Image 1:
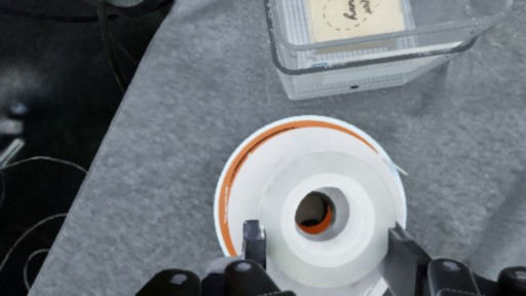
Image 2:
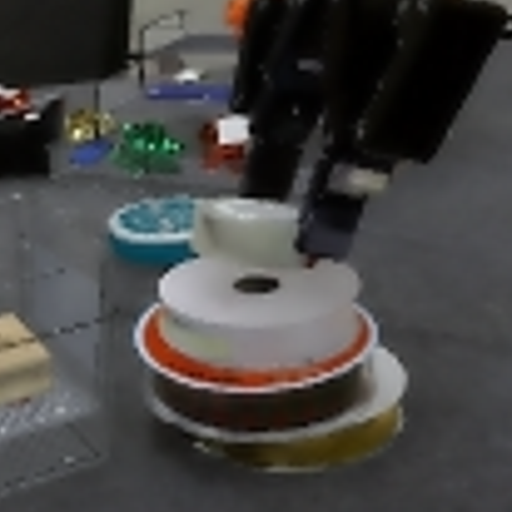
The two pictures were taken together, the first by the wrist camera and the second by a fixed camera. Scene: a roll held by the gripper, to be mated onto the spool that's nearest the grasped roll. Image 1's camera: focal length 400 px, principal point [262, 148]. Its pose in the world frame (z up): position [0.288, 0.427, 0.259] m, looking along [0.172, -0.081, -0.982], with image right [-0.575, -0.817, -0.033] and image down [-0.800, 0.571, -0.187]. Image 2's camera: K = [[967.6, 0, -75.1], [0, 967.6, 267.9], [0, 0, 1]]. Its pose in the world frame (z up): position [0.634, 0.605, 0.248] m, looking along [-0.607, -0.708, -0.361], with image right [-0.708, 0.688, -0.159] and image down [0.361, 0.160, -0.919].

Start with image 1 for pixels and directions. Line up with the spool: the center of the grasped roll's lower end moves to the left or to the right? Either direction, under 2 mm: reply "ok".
ok

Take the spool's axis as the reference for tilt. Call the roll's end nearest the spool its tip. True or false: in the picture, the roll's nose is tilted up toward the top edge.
True

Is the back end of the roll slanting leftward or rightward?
It slants rightward.

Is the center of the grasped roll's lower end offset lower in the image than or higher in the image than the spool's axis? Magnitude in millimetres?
Lower, 0.2 mm
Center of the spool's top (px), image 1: [315, 212]
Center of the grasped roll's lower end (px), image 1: [319, 212]
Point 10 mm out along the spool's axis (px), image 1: [317, 211]
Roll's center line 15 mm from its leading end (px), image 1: [325, 218]
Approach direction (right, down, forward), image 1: [0.03, 0.19, 0.98]
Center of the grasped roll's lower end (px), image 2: [255, 253]
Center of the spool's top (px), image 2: [256, 283]
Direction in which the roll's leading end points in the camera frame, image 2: [-0.04, 0.96, 0.28]
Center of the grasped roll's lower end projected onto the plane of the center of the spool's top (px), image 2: [256, 283]
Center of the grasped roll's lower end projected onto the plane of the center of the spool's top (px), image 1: [316, 212]
